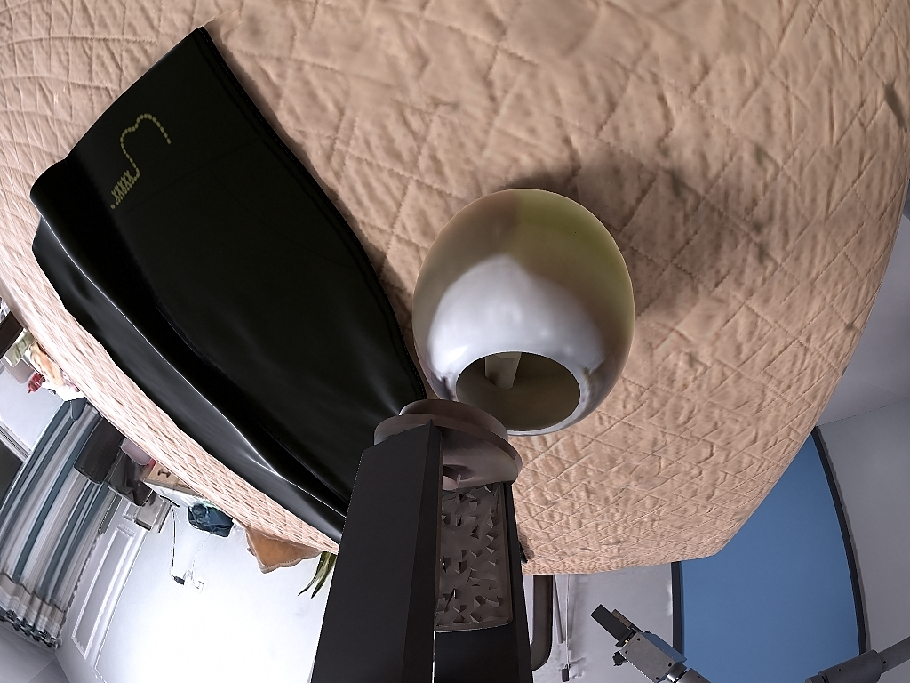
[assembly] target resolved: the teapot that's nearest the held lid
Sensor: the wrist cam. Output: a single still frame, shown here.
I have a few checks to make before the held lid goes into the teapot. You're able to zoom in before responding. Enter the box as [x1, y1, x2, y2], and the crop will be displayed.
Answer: [190, 210, 620, 640]
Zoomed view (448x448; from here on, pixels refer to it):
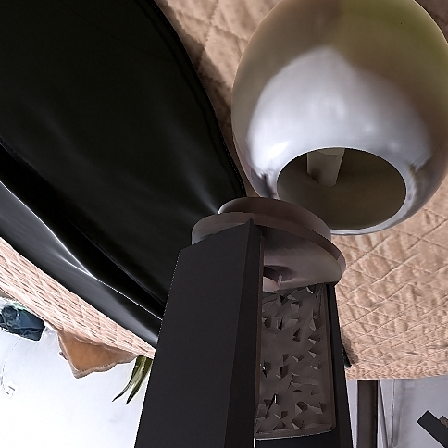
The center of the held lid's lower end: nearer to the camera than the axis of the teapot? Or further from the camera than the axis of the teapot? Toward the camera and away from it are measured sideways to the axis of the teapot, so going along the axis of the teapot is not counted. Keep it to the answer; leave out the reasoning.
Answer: further
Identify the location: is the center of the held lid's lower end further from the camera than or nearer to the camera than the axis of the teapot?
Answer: further
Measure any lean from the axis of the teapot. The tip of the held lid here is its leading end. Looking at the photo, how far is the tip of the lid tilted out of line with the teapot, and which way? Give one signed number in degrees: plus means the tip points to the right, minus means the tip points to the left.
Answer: 2.4°
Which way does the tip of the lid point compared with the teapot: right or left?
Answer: Right
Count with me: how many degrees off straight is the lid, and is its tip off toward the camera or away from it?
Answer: 3.0 degrees, toward the camera.
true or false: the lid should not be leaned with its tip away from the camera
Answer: false
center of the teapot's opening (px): (340, 193)
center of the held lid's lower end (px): (273, 231)
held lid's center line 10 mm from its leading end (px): (266, 260)
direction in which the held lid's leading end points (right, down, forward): [0.21, -0.71, 0.67]
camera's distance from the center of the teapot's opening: 12.5 cm
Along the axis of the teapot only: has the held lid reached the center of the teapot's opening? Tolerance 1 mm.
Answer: no
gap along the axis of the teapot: 12 mm
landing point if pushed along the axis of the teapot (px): (279, 201)
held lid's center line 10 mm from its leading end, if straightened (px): (267, 259)
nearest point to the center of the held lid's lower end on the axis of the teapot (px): (338, 225)
